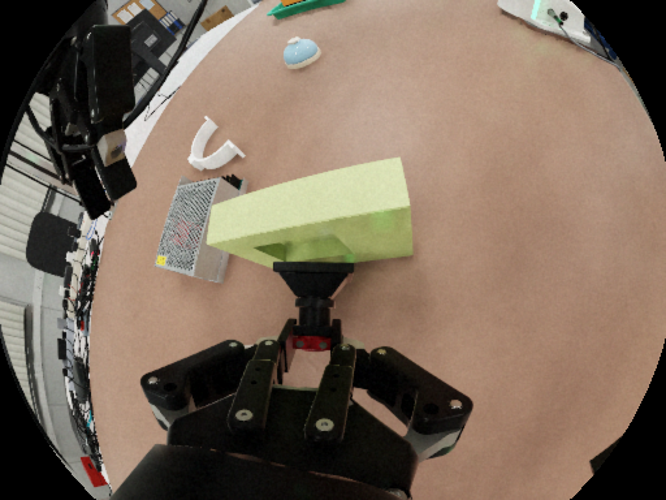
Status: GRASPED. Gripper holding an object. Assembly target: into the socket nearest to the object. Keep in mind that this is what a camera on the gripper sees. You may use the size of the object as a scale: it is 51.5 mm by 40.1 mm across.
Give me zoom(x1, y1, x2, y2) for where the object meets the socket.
zoom(220, 210, 400, 390)
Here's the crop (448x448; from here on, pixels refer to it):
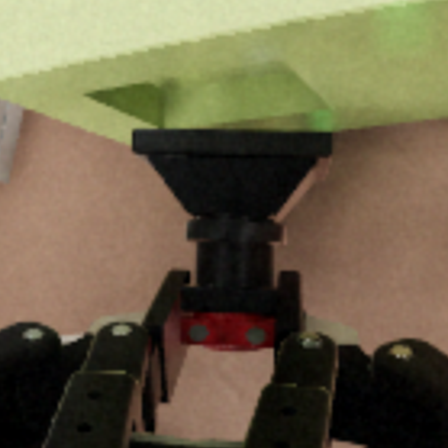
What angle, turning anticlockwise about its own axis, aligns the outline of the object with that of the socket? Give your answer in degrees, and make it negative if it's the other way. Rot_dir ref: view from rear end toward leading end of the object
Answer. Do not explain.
+17.5
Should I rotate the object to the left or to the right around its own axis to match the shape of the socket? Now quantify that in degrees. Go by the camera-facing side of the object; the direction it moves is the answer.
Left, 17.5°
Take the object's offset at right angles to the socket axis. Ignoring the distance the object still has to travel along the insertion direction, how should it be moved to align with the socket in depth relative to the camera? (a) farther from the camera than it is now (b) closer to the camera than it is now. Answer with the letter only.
b
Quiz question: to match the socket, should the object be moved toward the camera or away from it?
Toward it
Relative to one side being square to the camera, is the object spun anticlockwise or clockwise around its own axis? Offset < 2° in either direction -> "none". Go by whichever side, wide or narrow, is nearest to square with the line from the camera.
Anticlockwise
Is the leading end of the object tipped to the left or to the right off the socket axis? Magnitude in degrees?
Right, 3.4°
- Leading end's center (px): (238, 145)
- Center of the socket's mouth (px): (211, 101)
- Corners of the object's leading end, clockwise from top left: (131, 126), (333, 128), (326, 159), (165, 156)
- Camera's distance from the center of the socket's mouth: 16.0 cm
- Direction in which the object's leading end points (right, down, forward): [0.02, -0.96, 0.29]
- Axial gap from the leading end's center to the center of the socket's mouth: 10 mm
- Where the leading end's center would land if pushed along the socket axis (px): (237, 110)
